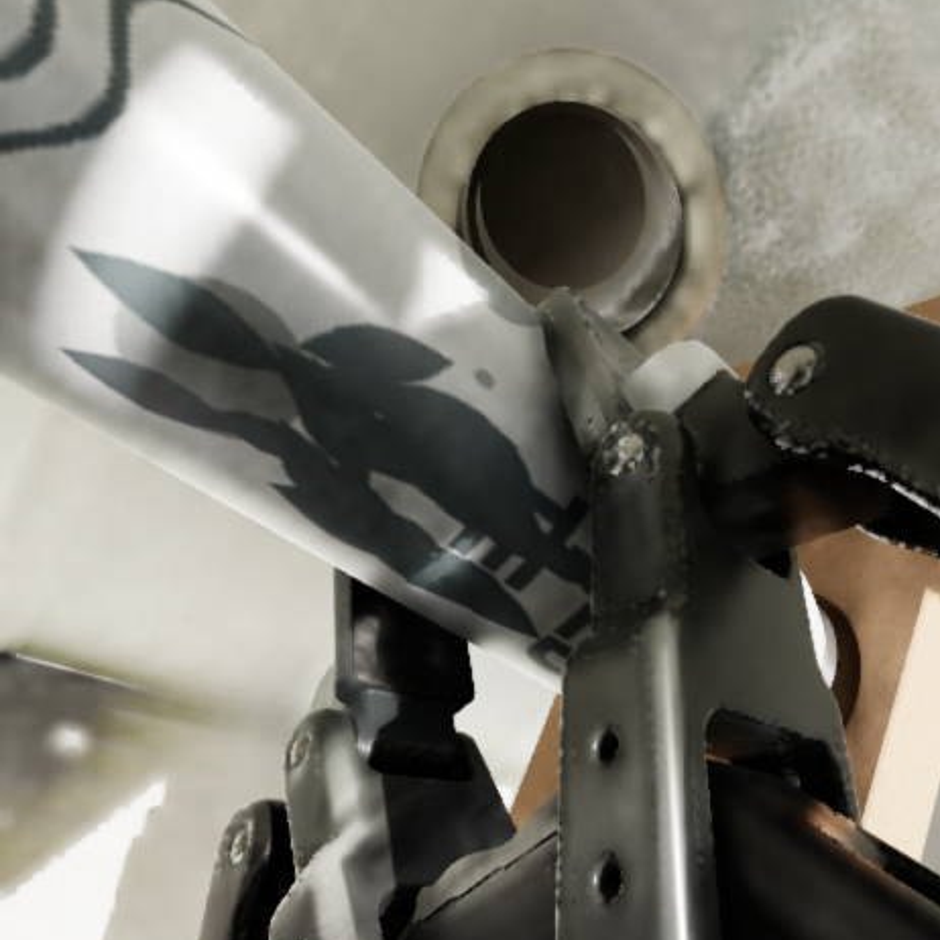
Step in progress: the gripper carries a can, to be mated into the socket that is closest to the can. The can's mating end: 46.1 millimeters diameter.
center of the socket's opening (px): [777, 681]
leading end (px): [754, 672]
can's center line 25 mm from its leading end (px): [684, 620]
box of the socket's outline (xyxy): [709, 592, 860, 782]
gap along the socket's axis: 12.1 mm
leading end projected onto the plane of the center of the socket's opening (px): [789, 687]
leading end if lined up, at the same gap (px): [743, 666]

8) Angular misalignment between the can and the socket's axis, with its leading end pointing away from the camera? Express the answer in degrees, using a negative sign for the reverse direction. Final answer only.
+2

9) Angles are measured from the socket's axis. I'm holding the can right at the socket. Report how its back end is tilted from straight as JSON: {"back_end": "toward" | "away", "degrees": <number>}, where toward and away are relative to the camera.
{"back_end": "toward", "degrees": 2}

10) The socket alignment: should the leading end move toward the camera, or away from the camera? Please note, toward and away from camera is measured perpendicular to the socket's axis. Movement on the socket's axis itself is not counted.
away

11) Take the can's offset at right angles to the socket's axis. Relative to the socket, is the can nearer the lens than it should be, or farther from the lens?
Nearer

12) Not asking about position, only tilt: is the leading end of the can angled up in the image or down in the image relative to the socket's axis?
down
